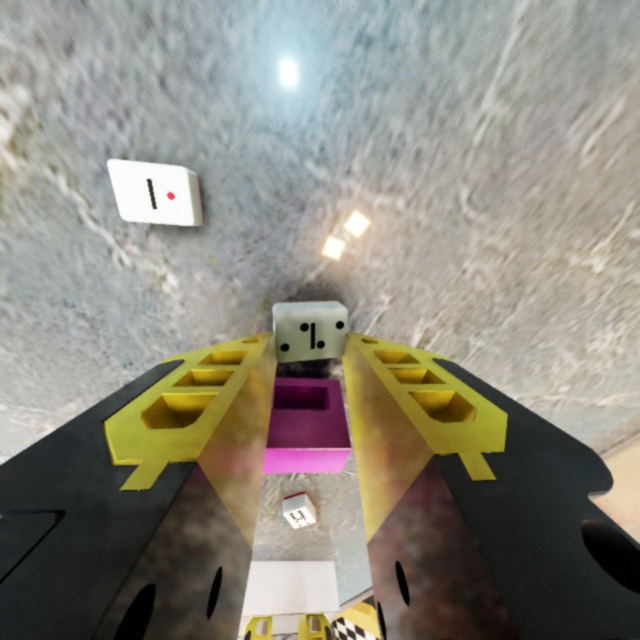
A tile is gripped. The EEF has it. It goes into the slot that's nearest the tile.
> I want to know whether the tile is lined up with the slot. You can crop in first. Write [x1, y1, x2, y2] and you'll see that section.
[230, 270, 430, 470]
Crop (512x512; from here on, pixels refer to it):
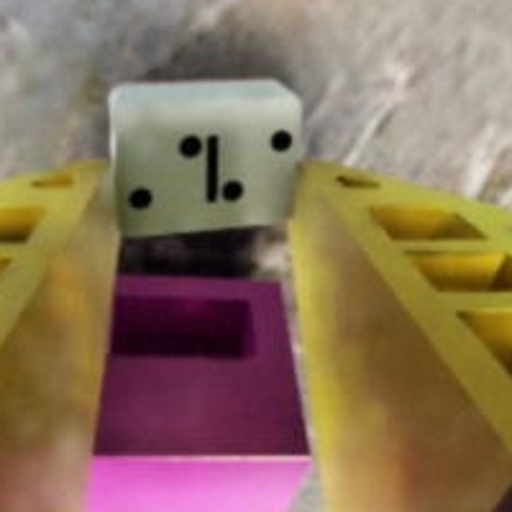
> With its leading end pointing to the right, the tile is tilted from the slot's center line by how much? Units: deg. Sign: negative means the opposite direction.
8
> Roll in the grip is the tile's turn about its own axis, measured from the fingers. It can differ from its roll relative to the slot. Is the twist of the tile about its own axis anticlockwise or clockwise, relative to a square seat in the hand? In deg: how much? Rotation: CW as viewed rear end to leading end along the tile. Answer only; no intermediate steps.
11° anticlockwise
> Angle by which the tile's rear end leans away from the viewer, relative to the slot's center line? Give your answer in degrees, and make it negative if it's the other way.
17
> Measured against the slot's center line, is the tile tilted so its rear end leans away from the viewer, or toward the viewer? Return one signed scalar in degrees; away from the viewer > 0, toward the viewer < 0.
17
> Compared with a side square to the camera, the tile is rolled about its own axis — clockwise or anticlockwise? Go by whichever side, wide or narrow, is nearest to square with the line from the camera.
Anticlockwise
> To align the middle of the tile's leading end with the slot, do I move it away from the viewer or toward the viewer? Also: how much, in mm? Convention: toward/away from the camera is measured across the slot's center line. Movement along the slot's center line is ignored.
1.8 mm away
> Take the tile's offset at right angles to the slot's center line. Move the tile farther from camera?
Yes
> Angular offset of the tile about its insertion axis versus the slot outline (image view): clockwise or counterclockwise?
counterclockwise
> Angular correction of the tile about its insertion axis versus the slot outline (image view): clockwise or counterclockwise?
clockwise
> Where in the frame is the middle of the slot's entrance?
(182,325)
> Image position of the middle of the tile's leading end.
(202,214)
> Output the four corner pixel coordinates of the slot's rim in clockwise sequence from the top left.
(113,295), (250,299), (257,358), (106,355)
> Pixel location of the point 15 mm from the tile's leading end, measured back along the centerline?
(203,130)
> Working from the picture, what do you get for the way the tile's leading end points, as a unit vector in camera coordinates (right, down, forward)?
[-0.03, 0.95, 0.32]
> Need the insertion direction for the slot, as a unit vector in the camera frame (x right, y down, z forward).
[-0.14, 0.80, 0.58]
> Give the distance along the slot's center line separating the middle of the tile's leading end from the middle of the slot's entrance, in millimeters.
34.1
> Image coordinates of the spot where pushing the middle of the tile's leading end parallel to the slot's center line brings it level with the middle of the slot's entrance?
(183,333)
